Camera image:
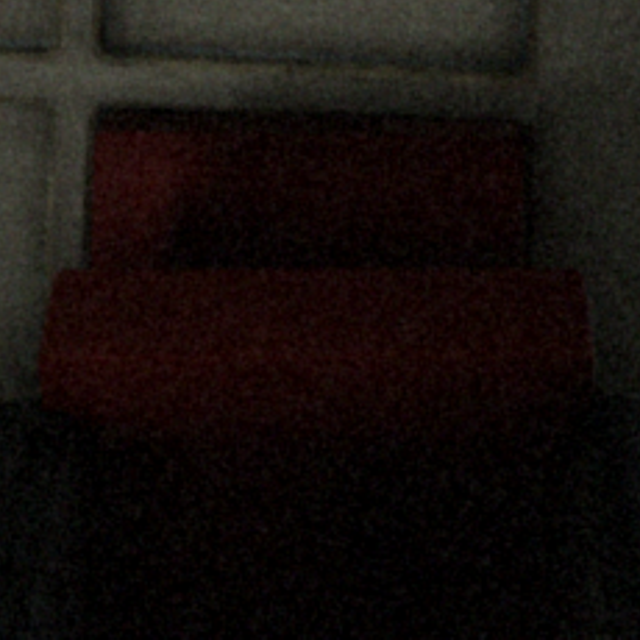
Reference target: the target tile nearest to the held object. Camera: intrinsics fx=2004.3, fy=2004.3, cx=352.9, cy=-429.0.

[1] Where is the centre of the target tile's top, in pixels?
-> [304, 354]
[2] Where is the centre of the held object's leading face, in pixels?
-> [323, 444]
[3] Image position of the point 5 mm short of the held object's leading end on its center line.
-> [320, 534]
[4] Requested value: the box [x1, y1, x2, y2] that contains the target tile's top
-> [78, 127, 526, 583]
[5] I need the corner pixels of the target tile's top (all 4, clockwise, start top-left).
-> [92, 127], [526, 135], [520, 583], [78, 576]
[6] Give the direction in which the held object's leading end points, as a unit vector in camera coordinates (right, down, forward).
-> [0.01, -0.48, 0.88]
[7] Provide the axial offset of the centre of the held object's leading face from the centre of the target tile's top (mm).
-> 15.9 mm
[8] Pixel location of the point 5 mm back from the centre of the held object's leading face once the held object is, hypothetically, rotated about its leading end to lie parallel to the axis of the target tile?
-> [322, 483]
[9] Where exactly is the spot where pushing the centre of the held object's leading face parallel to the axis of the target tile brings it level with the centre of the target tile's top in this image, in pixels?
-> [324, 344]
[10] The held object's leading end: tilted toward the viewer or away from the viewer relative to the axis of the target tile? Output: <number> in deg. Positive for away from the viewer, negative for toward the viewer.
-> -32
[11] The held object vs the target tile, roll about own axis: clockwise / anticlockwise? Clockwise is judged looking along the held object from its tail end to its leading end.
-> Anticlockwise
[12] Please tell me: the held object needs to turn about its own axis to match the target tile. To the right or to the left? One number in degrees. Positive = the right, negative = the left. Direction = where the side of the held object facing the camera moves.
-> 2
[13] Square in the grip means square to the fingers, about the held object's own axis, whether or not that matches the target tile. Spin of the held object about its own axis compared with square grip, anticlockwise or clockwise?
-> Anticlockwise
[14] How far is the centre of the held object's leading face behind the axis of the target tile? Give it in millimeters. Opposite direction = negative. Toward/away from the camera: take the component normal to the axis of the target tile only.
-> -0.6
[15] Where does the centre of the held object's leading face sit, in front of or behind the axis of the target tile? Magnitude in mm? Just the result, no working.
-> In front, 0.6 mm
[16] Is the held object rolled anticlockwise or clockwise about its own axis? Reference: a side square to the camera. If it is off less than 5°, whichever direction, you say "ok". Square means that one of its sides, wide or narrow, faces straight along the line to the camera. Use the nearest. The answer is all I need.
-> ok
